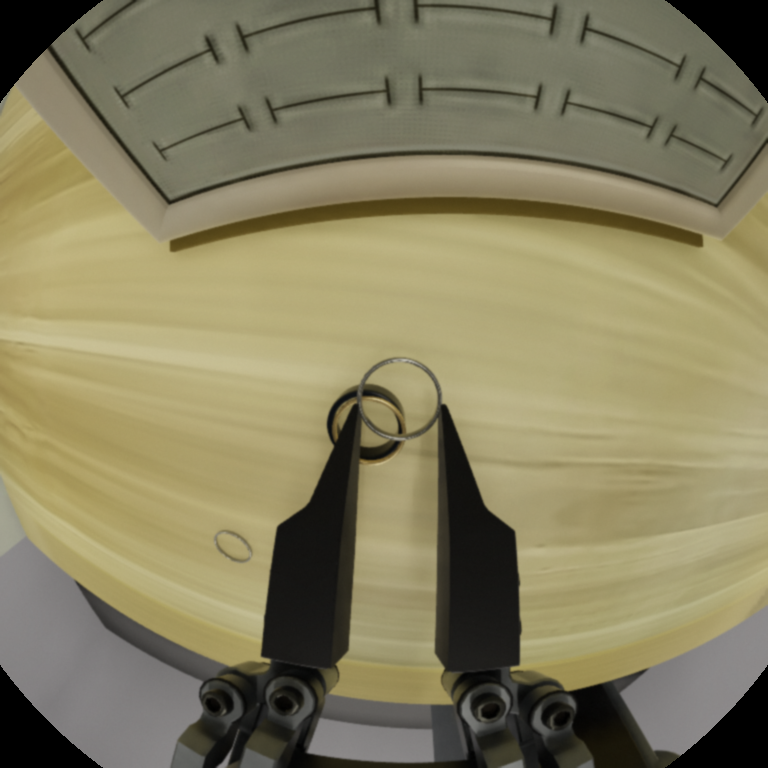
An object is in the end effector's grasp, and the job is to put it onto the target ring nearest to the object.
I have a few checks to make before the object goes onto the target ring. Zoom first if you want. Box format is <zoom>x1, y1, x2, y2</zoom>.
<zoom>250, 220, 560, 530</zoom>
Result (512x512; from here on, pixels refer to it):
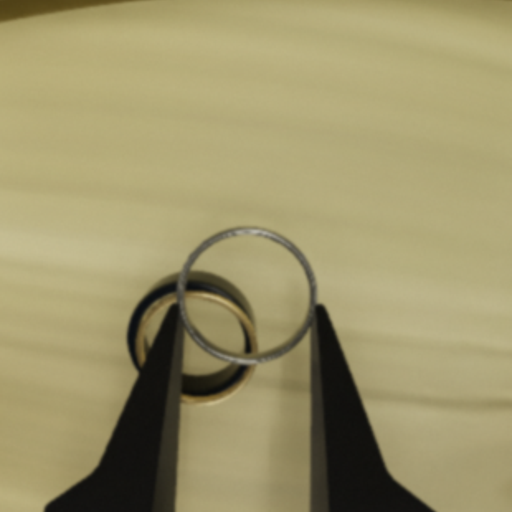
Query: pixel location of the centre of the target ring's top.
[195, 352]
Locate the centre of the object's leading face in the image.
[247, 294]
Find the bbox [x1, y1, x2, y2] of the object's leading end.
[178, 225, 316, 359]
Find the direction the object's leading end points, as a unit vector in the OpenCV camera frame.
[0.06, -0.21, 0.98]
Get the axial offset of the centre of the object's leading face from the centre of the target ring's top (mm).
7 mm
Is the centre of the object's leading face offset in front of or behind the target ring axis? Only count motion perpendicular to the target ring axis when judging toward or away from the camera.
In front
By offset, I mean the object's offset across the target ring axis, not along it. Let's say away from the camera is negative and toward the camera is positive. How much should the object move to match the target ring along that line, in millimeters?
-14 mm
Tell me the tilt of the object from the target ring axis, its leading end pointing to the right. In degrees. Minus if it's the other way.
0
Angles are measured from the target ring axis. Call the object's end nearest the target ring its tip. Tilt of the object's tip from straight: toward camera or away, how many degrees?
Away, 3°
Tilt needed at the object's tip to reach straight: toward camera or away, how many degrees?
Toward, 3°
